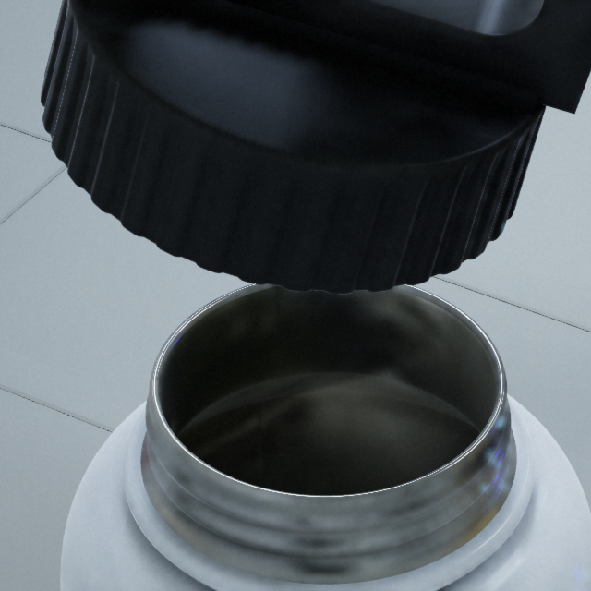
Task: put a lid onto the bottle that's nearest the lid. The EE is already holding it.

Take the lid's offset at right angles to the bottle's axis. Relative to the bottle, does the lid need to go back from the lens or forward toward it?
Back from the lens, 14.0 mm.
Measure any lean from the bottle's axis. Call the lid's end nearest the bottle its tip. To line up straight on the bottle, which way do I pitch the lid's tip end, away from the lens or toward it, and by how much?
Toward the lens, 2°
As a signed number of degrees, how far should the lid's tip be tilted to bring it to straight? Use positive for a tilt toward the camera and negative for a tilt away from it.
+2°
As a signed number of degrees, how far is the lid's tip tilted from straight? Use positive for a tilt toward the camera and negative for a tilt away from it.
-2°
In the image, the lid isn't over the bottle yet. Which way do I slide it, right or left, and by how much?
Right, 6.3 mm
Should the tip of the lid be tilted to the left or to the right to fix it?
The tip should be tilted to the right.
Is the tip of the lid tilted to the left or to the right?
The tip is tilted to the left.
